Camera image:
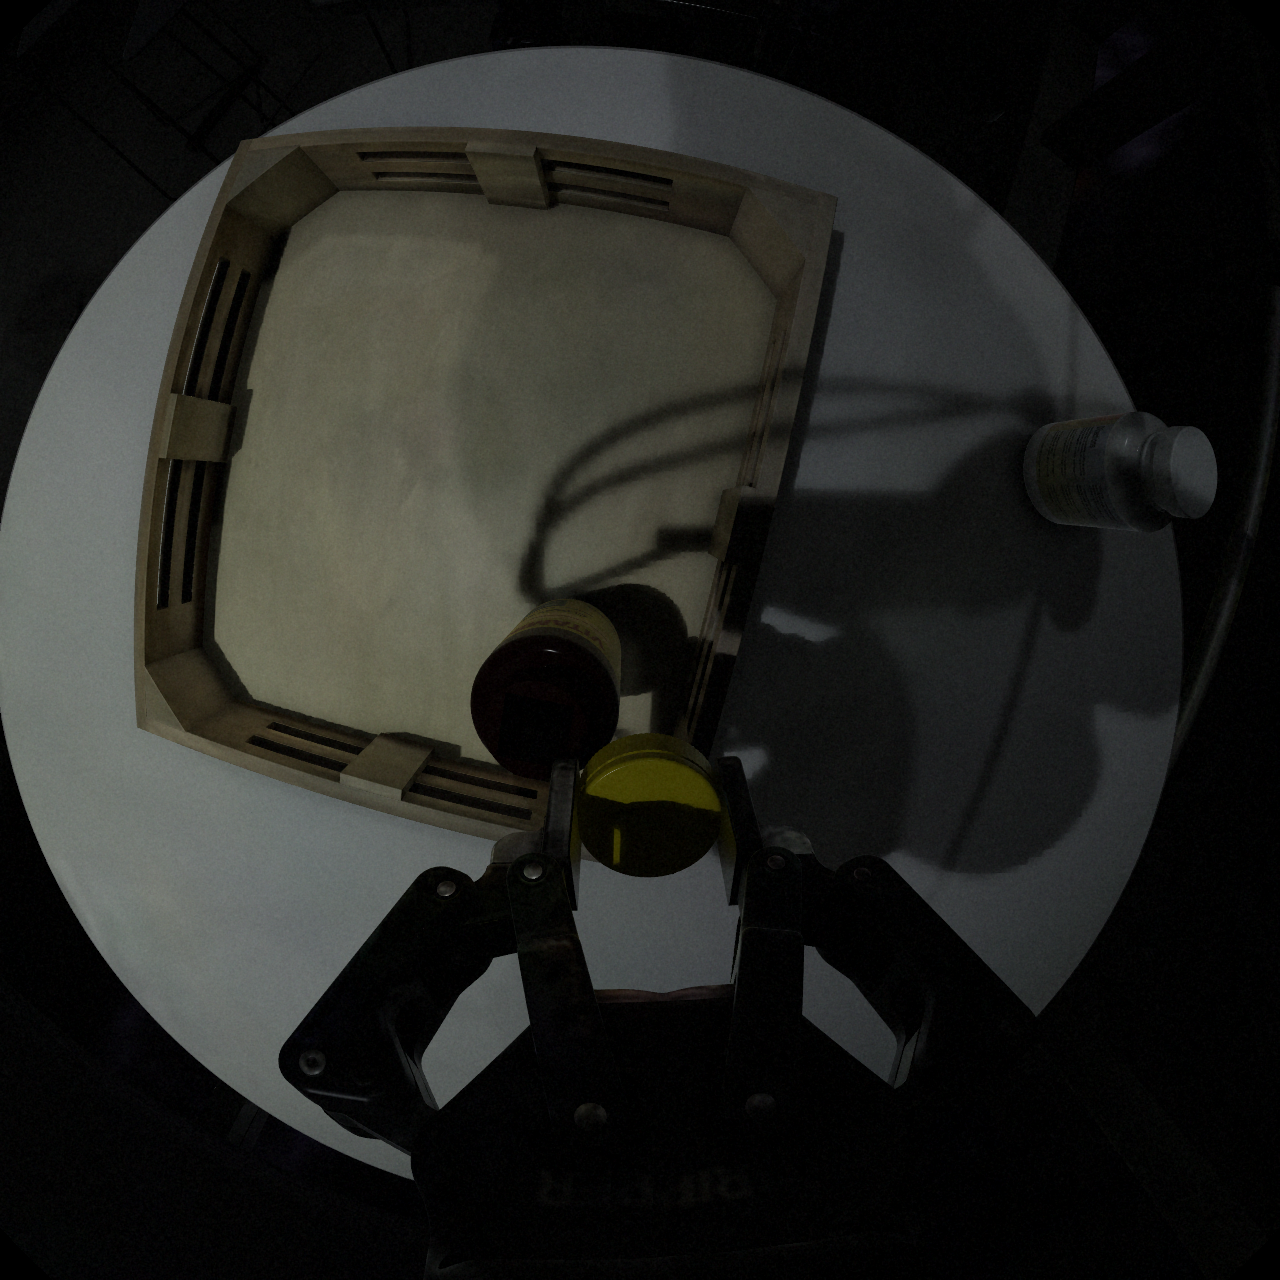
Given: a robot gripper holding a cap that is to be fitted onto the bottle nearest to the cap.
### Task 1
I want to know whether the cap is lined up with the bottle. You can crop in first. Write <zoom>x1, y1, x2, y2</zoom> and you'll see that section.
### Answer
<zoom>340, 550, 890, 1100</zoom>
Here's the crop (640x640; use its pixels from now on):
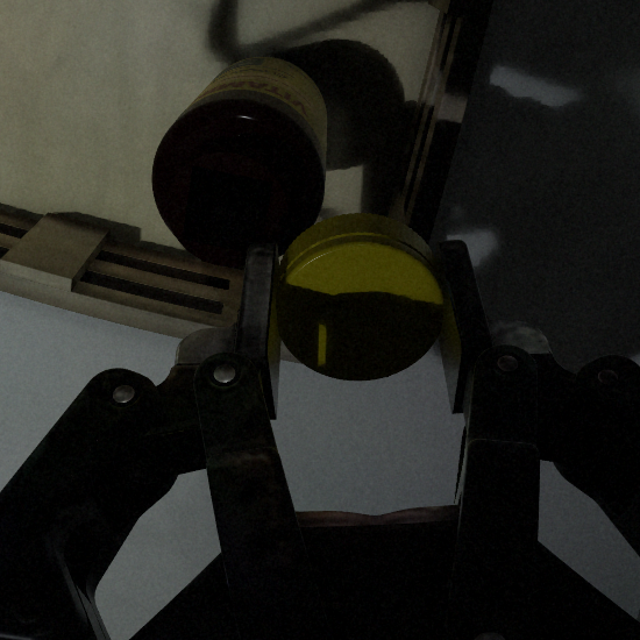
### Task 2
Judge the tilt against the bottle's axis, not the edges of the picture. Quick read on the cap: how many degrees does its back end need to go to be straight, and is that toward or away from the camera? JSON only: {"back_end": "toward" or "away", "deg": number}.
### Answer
{"back_end": "toward", "deg": 5}
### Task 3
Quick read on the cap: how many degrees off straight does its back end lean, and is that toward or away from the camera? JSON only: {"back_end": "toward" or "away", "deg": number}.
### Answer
{"back_end": "away", "deg": 5}
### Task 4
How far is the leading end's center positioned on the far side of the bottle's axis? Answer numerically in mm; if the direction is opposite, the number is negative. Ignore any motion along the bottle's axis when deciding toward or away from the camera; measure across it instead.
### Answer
+8.7
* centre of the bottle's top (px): [226, 211]
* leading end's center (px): [358, 284]
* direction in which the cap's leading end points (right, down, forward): [-0.02, -0.29, 0.96]
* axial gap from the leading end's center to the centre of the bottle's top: 14.6 mm
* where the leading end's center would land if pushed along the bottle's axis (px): [356, 260]
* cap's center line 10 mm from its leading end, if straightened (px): [359, 304]
